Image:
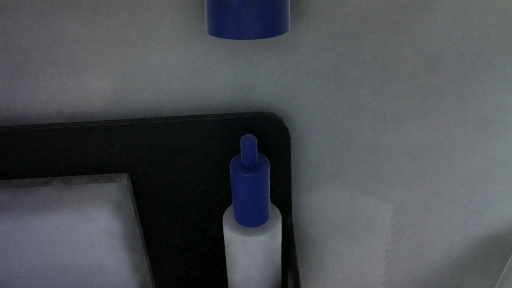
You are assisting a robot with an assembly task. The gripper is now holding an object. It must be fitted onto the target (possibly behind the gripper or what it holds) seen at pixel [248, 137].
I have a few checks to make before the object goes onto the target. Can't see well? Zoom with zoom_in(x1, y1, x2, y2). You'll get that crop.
zoom_in(140, 0, 340, 200)
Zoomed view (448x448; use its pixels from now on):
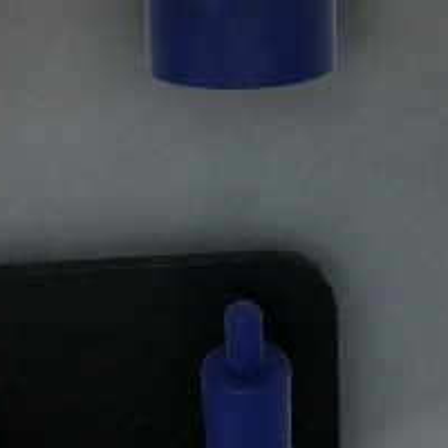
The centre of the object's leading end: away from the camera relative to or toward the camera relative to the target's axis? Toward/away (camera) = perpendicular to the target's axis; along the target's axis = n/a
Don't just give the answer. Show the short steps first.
Bottom at x=242, y=64, target at x=242, y=308
Gap along the axis ≈ 30.7 mm
Pushed straight on, it lands at x=256, y=318
Its miss has a component of 11.2 px toward the camera
Scale that way ≈ 4.61 px/mm
Offset = 11.2 / 4.61 = 2.4 mm
Answer: Toward
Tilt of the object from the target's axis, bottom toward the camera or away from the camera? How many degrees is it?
Toward, 6°
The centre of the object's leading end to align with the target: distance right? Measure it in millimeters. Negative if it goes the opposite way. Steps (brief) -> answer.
Bottom at x=242, y=64, target at x=242, y=308
Gap along the axis ≈ 30.7 mm
Pushed straight on, it lands at x=256, y=318
Its miss has a component of 13.0 px right
Scale that way ≈ 8.51 px/mm
Offset = 13.0 / 8.51 = 1.5 mm
Answer: -1.5
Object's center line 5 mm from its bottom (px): x=240, y=14
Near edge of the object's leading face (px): x=244, y=89
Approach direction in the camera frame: [0.04, 0.83, 0.55]
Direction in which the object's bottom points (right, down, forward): [0.03, 0.89, 0.46]
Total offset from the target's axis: 2.9 mm
